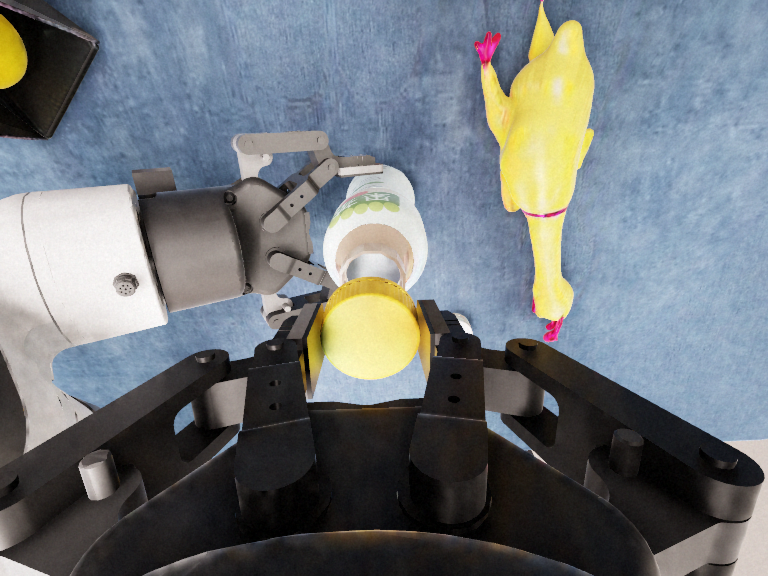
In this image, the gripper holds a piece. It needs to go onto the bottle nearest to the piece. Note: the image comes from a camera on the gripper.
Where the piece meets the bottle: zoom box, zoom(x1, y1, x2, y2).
zoom(310, 250, 460, 400)
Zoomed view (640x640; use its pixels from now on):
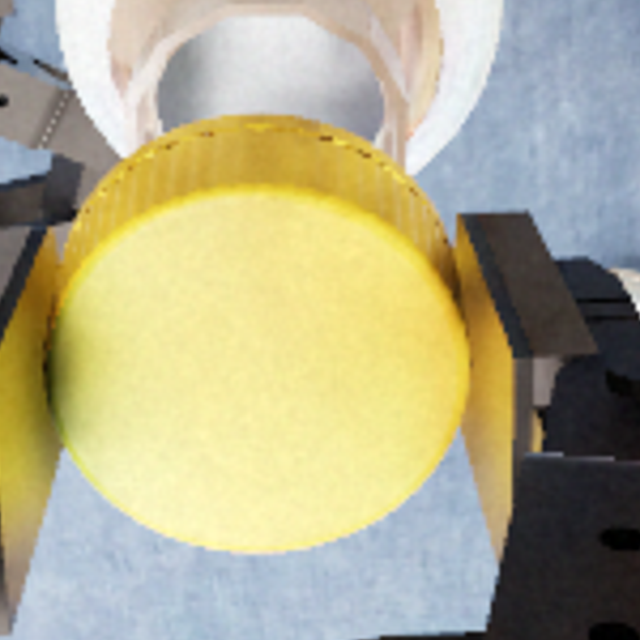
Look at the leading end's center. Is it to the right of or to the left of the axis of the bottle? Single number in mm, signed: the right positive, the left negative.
-0.1
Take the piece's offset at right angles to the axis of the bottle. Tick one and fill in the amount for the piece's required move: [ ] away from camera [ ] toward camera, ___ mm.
Toward camera, 3.1 mm
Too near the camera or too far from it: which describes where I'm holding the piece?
Too far from it.
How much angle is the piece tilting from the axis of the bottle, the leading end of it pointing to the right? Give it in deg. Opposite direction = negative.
-0.7
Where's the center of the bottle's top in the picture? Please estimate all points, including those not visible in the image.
[267, 139]
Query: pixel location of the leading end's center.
[259, 294]
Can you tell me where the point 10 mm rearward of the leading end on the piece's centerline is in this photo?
[258, 345]
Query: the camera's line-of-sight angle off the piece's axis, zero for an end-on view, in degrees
28.4
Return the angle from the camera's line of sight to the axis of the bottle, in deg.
23.3
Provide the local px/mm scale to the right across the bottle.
8.6
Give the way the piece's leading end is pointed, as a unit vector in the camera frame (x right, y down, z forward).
[-0.02, -0.40, 0.91]
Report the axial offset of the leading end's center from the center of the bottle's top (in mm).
31.7
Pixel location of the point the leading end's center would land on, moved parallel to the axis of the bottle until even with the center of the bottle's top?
[265, 163]
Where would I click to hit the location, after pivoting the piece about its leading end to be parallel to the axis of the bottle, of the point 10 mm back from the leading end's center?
[257, 345]
